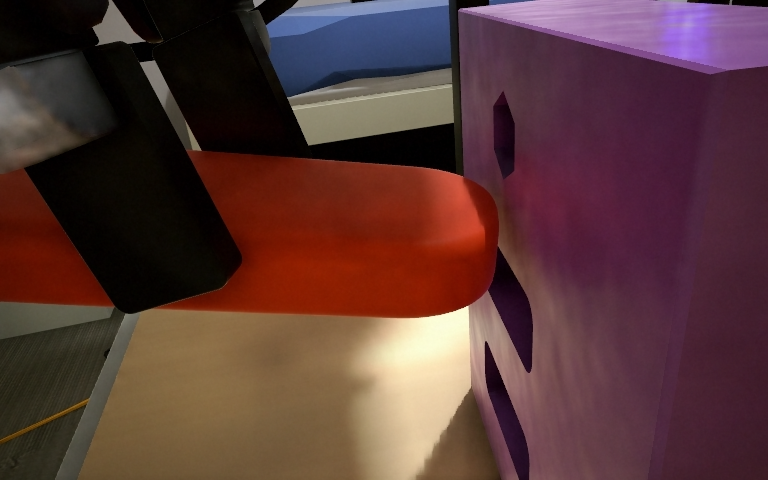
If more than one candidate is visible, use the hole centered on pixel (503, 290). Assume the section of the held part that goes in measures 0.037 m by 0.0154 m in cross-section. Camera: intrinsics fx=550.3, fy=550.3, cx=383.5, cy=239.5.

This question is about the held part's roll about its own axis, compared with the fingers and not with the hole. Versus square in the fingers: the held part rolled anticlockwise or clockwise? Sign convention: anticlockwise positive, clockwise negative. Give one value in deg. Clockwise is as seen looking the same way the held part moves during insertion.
-2.5
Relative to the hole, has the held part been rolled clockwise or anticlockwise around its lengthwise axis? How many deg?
Clockwise, 4.1°
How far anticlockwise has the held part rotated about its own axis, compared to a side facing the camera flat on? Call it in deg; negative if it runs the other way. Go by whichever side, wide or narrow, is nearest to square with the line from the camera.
-29.2
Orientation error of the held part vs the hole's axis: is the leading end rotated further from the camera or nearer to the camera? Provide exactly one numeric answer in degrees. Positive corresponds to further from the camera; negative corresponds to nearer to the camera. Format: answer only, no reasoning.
-6.5
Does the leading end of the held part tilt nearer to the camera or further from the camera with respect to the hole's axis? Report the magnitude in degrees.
Nearer, 6.5°
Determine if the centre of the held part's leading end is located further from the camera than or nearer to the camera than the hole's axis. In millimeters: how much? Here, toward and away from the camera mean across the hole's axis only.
Nearer, 10 mm
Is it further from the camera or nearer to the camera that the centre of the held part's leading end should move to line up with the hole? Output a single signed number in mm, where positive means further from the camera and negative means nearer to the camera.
10
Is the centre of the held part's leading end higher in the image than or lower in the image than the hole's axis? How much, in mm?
Higher, 10 mm
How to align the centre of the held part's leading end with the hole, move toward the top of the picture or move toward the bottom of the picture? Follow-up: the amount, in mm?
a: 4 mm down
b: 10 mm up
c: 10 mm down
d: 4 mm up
c
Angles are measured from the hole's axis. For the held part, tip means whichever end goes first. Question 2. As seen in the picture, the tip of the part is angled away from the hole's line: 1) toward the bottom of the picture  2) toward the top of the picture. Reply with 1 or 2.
1
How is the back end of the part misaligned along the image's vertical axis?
Tilted up
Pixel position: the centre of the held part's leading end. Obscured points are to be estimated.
(496, 239)
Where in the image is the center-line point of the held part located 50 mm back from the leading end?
(242, 225)
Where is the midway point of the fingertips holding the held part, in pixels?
(239, 233)
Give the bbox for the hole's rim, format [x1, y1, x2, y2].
[482, 225, 532, 372]
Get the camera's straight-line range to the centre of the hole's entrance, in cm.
11.7 cm
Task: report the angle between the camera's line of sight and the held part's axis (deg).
84.3°
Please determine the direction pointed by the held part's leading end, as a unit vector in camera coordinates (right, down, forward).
[0.99, 0.06, -0.10]
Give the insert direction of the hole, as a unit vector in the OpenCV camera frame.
[0.99, -0.12, 0.02]
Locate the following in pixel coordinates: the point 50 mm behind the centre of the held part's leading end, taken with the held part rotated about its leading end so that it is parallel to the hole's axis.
(233, 270)
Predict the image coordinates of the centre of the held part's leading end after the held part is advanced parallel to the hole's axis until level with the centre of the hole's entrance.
(508, 238)
